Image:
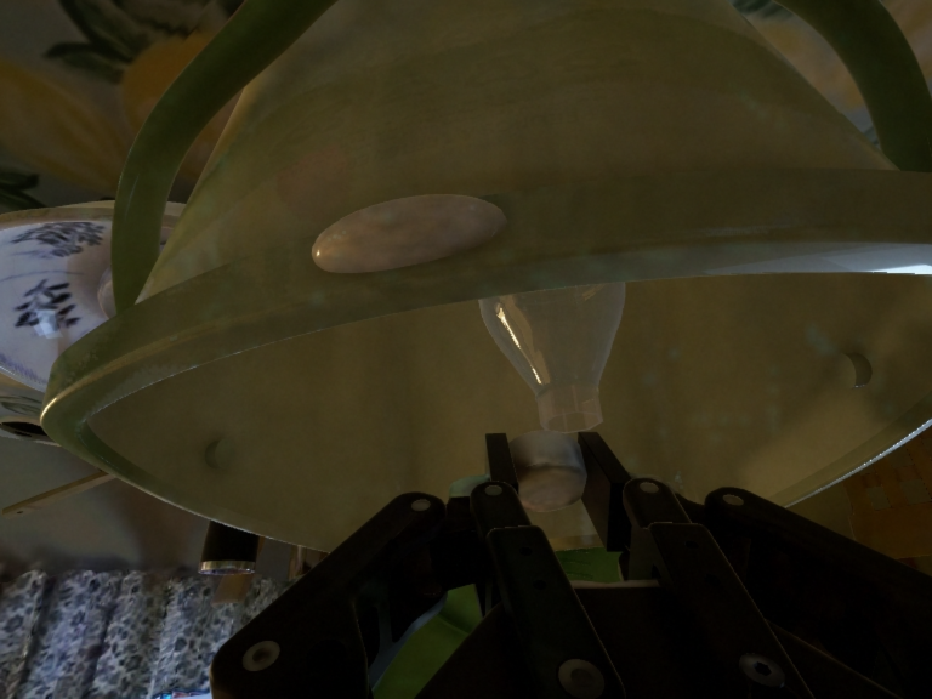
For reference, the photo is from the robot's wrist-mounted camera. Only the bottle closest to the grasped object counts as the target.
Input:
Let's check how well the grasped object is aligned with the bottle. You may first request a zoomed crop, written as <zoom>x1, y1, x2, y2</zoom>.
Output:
<zoom>450, 310, 680, 540</zoom>
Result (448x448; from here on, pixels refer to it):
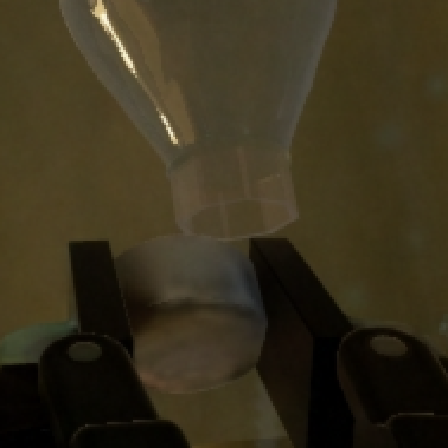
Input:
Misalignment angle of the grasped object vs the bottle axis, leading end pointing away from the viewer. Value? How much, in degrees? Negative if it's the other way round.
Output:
+20.8
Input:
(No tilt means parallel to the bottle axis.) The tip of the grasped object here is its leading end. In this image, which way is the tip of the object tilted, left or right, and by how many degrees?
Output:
Left, 2.8 degrees
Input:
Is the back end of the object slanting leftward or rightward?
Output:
It slants rightward.
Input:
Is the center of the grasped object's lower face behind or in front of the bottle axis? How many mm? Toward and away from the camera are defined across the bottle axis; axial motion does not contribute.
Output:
5.0 mm in front
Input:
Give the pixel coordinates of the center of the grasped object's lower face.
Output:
(176, 282)
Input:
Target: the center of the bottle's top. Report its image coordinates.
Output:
(237, 220)
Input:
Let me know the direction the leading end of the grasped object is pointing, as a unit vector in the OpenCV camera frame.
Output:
[-0.02, -0.64, 0.77]
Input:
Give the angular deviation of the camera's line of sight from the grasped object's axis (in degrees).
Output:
52.7
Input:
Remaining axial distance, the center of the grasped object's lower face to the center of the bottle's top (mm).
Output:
12.1 mm
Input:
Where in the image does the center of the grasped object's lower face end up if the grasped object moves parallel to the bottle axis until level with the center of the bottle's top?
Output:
(168, 219)
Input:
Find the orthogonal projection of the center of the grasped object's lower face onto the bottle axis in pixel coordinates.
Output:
(247, 283)
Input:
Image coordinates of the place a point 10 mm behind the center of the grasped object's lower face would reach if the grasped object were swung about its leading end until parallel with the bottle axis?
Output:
(183, 338)
